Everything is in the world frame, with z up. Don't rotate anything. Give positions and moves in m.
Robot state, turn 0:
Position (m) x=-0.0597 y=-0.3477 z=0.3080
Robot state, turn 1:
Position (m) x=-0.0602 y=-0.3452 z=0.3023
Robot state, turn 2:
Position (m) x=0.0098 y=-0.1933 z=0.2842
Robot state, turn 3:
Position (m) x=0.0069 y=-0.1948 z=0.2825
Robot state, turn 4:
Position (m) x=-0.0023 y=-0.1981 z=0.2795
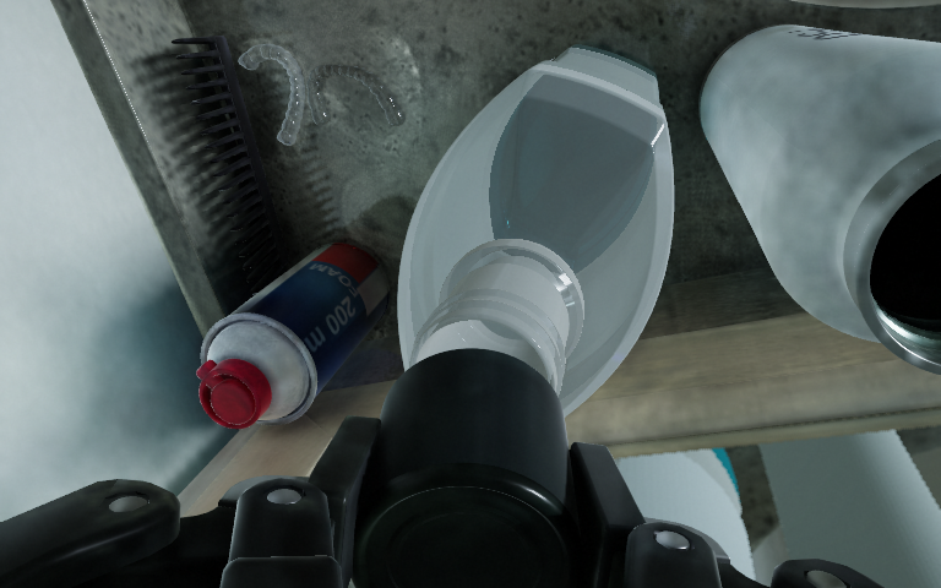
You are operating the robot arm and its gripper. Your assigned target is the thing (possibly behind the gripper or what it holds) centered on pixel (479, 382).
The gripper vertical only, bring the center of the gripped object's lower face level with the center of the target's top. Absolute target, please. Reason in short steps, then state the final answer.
Now at x=-0.0023 y=-0.1981 z=0.2795
Move by x=0.0000 y=0.0000 z=-0.0064
x: -0.0023 + 0.0000 = -0.0023
y: -0.1981 + 0.0000 = -0.1981
z: 0.2795 - 0.0064 = 0.2731
Final answer: x=-0.0023 y=-0.1981 z=0.2731

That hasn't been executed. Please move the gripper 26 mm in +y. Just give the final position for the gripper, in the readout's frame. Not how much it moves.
x=-0.0023 y=-0.1721 z=0.2795
